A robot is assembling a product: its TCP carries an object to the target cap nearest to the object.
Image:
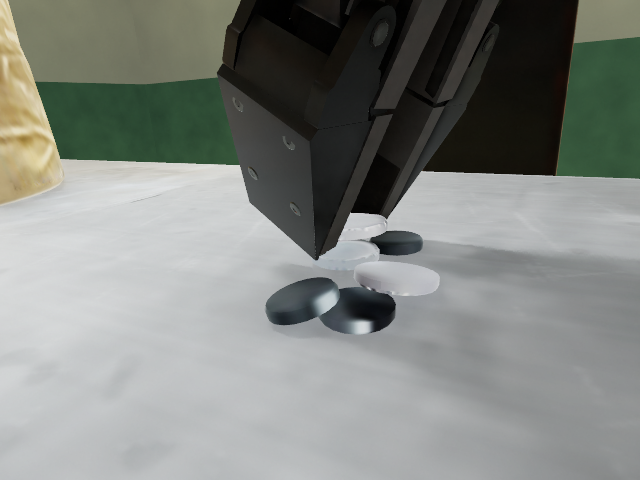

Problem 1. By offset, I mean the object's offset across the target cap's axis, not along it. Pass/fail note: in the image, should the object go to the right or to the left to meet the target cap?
To the left
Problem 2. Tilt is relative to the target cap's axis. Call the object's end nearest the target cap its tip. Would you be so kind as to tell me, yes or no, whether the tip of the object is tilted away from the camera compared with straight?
No
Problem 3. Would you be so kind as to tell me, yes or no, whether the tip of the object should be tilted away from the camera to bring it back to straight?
Yes
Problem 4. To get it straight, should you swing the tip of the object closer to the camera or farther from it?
farther
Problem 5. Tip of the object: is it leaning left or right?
Right.
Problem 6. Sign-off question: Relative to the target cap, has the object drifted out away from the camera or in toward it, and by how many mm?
In toward the camera, 3.0 mm
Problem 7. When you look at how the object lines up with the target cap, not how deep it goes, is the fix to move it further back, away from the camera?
Yes
